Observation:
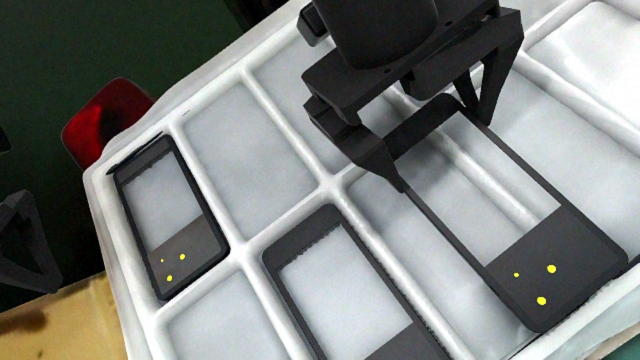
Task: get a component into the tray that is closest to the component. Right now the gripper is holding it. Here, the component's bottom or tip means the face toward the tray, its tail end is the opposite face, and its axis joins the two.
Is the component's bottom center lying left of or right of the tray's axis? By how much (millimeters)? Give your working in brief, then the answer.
Bottom at (484, 201), tray at (447, 229)
Gap along the axis ≈ 12.5 mm
Pushed straight in, it lands at (483, 207)
Its miss has a component of 34.1 px right
Scale that way ≈ 1.48 px/mm
Offset = 34.1 / 1.48 = 23.0 mm
Answer: 23.0 mm right

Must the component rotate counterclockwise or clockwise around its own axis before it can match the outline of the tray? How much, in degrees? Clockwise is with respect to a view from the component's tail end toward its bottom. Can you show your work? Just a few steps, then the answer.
Across its bottom, its midline runs from (406, 123) to (582, 300)
Matched to the tray, that would run from (407, 122) to (580, 301)
So it's rolled about 1° counterclockwise
Answer: 1° clockwise

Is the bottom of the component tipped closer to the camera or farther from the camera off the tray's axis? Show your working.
Bottom at (484, 201)
10 mm back along its center line: (486, 197)
If it were straight, that would be at (485, 196)
The difference has a component of 1.2 px closer to the camera
At about 1.39 px/mm, that's 1.2 / 1.39 = 0.9 mm
Its tail end leans asin(0.9 / 10) = 5° that way, so its bottom points farther from the camera
Answer: farther

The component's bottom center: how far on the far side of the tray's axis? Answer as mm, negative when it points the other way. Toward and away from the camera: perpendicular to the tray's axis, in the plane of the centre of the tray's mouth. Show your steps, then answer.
Bottom at (484, 201), tray at (447, 229)
Gap along the axis ≈ 12.5 mm
Pushed straight in, it lands at (483, 207)
Its miss has a component of 25.2 px farther from the camera
Scale that way ≈ 1.32 px/mm
Offset = 25.2 / 1.32 = 19.1 mm
Answer: 19.1

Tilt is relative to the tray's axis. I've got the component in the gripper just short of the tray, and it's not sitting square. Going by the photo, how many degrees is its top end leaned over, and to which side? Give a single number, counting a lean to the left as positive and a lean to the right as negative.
-5°
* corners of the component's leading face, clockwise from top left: (368, 153), (444, 92), (630, 261), (534, 338)
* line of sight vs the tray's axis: 17°
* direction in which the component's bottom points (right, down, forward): [0.22, 0.31, 0.92]
